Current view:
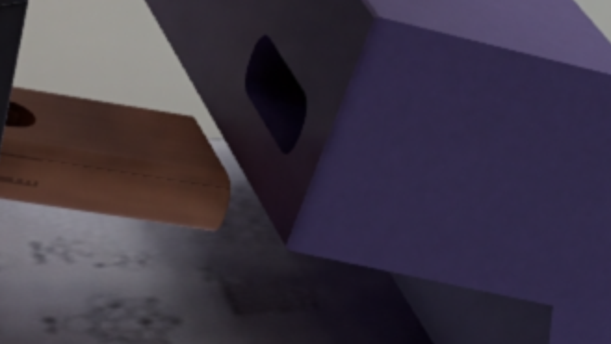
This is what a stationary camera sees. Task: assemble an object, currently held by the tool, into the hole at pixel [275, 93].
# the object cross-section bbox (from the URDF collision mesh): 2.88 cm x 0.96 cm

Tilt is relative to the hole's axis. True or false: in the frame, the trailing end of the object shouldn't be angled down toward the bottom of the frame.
True

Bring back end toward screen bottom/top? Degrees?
Toward screen top, 3°

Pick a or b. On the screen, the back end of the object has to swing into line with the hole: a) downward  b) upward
b

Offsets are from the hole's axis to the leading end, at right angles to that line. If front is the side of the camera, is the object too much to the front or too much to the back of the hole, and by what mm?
Too much to the back, 19 mm.

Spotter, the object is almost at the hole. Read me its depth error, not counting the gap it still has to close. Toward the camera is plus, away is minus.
-19 mm

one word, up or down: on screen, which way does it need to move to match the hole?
up

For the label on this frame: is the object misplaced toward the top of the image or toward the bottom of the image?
Bottom

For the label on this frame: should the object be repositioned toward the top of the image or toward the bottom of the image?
Top
